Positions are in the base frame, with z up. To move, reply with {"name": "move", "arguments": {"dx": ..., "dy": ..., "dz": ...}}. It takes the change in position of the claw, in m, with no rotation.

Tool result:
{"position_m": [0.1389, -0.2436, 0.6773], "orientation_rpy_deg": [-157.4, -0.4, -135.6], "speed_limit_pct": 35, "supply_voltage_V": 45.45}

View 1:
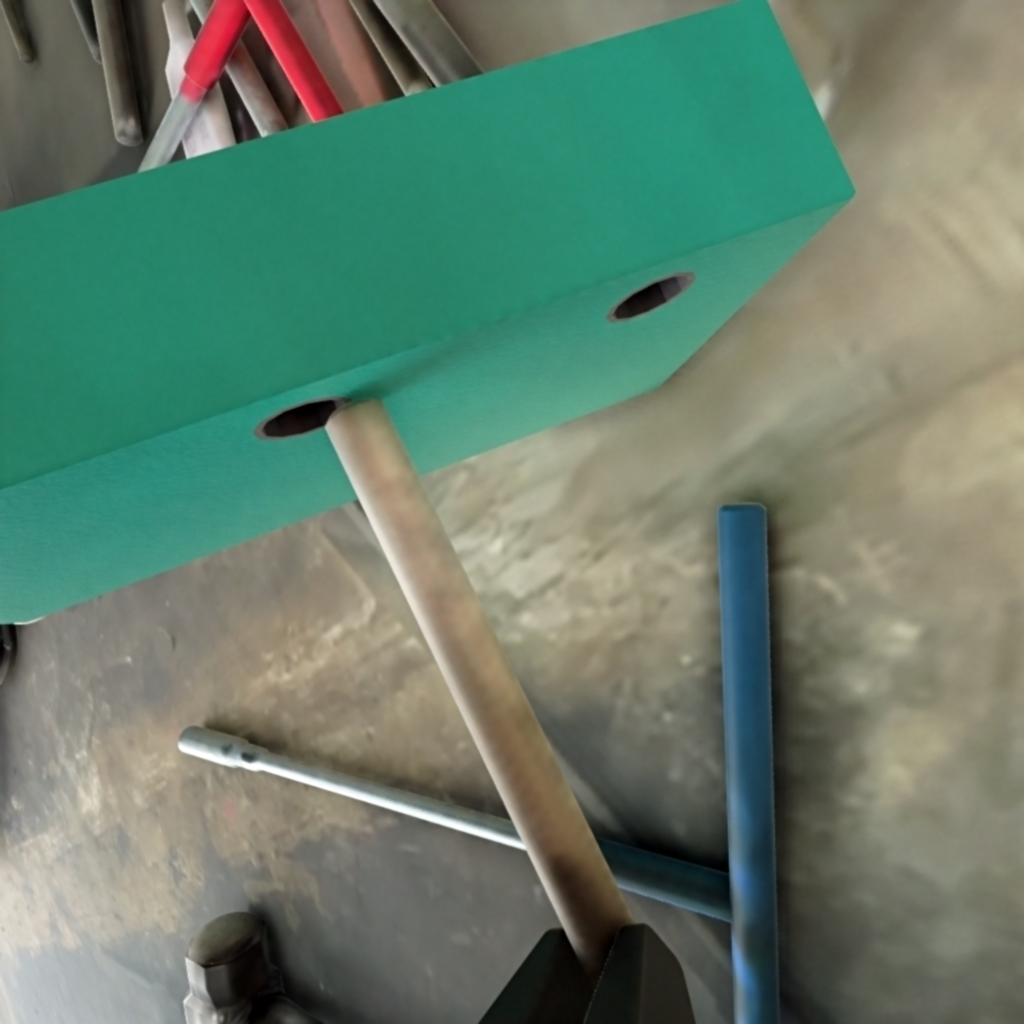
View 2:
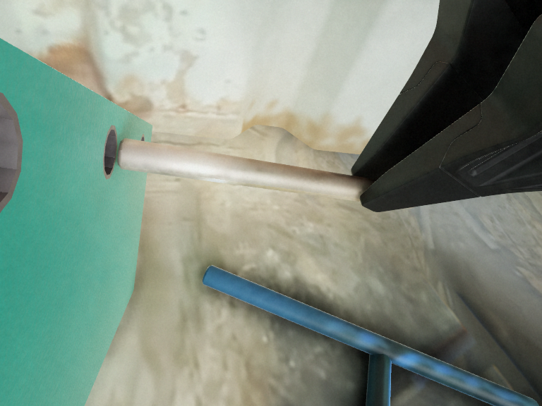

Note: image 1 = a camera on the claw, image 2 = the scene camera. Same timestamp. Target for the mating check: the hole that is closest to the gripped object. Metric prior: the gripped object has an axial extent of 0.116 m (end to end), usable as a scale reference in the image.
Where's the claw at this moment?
[0.1389, -0.2436, 0.6773]
